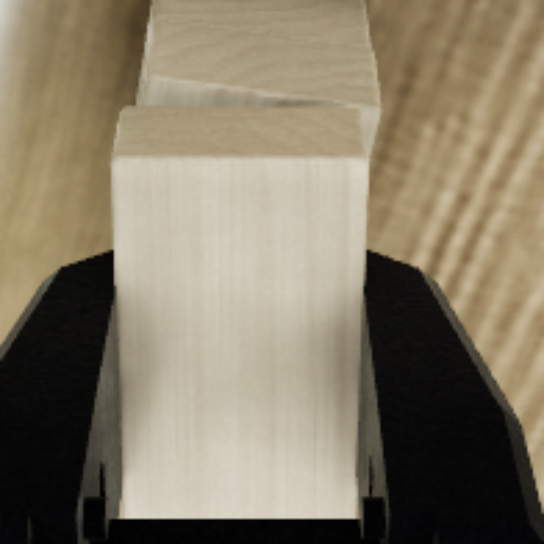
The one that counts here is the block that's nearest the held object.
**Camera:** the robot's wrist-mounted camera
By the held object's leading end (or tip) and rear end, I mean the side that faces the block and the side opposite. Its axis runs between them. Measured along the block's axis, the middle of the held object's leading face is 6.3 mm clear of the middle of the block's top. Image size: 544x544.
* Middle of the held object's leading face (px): [241, 318]
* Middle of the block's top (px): [227, 282]
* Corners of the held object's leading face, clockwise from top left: [120, 102], [362, 104], [348, 510], [133, 509]
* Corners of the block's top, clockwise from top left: [144, 75], [386, 108], [298, 457], [89, 434]
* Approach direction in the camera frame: [-0.02, -0.53, 0.85]
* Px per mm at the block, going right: 8.0
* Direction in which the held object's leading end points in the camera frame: [-0.01, -0.39, 0.92]
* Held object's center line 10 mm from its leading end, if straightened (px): [241, 377]
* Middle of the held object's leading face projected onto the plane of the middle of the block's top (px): [241, 284]
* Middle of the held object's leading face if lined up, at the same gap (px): [227, 317]
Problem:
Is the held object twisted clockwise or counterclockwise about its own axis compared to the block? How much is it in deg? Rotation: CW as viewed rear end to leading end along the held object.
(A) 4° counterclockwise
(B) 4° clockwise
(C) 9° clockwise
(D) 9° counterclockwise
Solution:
D
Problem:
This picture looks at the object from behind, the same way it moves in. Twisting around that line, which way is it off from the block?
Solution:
Counterclockwise.
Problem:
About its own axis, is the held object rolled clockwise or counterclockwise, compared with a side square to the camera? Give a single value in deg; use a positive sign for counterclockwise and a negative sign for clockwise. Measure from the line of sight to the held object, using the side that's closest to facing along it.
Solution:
1
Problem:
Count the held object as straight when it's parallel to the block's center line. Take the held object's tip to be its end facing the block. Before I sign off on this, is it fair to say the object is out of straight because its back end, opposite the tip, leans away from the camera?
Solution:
No
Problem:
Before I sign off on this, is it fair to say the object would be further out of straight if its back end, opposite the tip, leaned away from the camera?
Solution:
No
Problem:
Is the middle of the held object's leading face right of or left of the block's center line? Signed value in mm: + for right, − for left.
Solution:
1.7
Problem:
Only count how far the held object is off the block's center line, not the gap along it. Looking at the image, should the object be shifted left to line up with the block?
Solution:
Yes
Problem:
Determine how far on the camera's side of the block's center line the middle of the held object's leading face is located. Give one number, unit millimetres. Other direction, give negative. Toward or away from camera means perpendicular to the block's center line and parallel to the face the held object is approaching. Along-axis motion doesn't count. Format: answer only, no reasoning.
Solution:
-0.2
